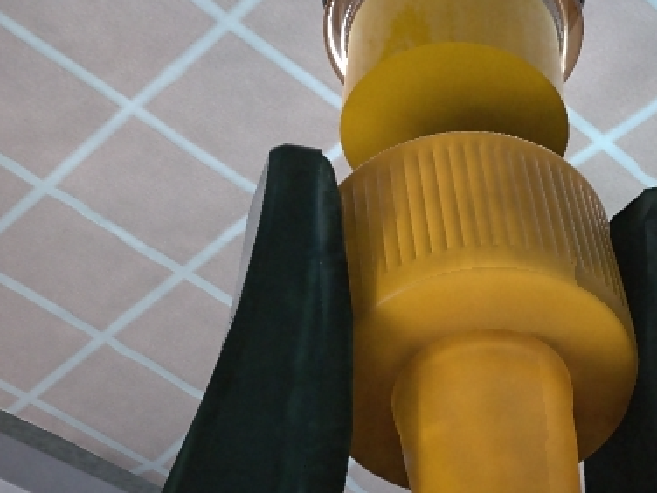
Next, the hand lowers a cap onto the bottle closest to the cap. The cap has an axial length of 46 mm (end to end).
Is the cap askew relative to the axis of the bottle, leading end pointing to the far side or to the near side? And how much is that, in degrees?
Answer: Far side, 6 degrees
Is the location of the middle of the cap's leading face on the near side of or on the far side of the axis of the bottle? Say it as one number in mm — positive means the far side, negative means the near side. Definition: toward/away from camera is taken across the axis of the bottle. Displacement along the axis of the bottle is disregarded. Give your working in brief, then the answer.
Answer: Leading end at [459, 254], bottle at [453, 134]
Gap along the axis ≈ 13.4 mm
Pushed straight on, it lands at [458, 168]
Its miss has a component of 33.2 px to the far side
Scale that way ≈ 6.77 px/mm
Offset = 33.2 / 6.77 = 4.9 mm
Answer: 4.9
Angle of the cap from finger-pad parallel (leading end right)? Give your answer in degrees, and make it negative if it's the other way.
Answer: 1
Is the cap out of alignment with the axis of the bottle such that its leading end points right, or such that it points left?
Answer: Left
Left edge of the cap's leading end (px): [306, 263]
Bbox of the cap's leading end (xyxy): [306, 127, 608, 365]
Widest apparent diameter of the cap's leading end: 303 px
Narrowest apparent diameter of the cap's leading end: 235 px
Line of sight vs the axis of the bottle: 40 degrees
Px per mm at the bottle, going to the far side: 6.9
